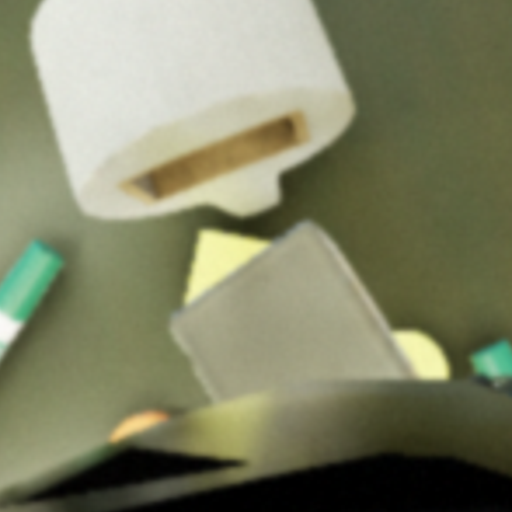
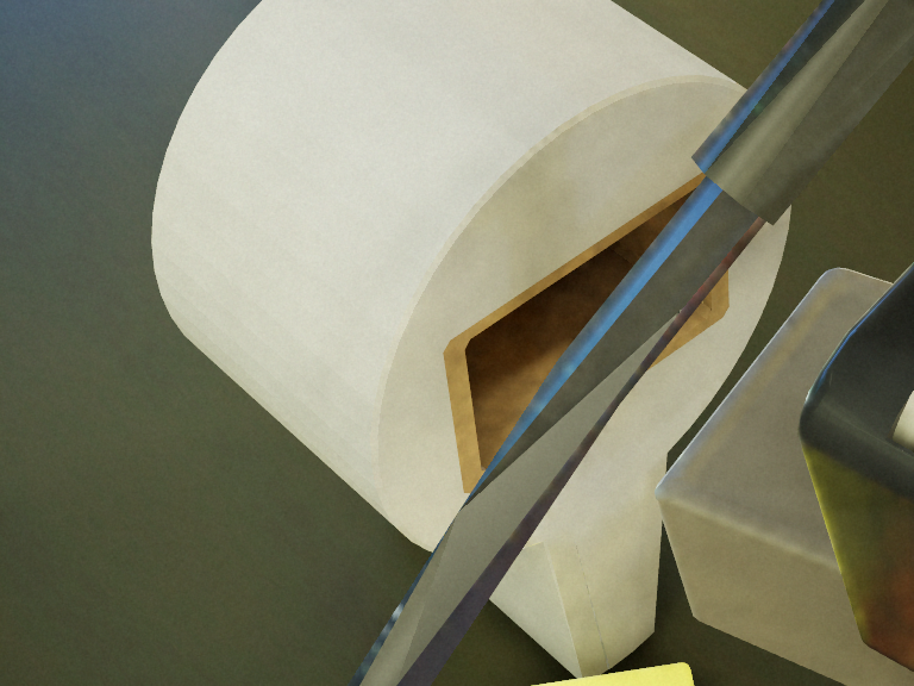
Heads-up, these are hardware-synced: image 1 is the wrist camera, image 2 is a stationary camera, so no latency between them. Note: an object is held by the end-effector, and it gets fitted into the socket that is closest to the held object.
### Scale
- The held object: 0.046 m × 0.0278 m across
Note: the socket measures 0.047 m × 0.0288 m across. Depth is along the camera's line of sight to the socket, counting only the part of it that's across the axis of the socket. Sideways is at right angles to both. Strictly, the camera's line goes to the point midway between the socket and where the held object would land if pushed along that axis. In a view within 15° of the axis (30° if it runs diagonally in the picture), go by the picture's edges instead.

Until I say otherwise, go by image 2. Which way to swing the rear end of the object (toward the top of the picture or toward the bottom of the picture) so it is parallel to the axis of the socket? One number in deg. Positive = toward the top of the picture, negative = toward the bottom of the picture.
-15

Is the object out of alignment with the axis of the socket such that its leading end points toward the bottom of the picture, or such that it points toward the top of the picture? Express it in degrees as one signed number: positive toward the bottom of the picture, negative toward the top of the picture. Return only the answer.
15

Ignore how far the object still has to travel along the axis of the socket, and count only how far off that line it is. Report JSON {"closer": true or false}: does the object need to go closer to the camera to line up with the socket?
{"closer": false}

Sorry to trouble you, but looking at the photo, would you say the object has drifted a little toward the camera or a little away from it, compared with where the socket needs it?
toward

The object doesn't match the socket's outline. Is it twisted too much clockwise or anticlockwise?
anticlockwise

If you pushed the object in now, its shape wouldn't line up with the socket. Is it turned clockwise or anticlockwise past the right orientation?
It's turned anticlockwise past it.
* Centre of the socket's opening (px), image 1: (218, 160)
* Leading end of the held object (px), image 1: (250, 276)
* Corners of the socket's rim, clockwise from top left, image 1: (127, 181), (289, 115), (300, 144), (158, 200)
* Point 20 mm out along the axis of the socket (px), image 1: (240, 223)
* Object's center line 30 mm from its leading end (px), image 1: (308, 368)
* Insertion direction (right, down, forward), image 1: [-0.34, -0.94, -0.10]
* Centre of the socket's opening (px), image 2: (594, 328)
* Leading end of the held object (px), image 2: (757, 438)
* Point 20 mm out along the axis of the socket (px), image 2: (687, 400)
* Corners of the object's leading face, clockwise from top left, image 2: (828, 258), (857, 391), (687, 618), (646, 490)
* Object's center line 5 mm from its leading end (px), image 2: (788, 449)
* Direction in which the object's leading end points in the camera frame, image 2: [-0.77, -0.29, 0.57]
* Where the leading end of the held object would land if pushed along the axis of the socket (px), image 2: (584, 305)
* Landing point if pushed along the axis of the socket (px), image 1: (208, 157)
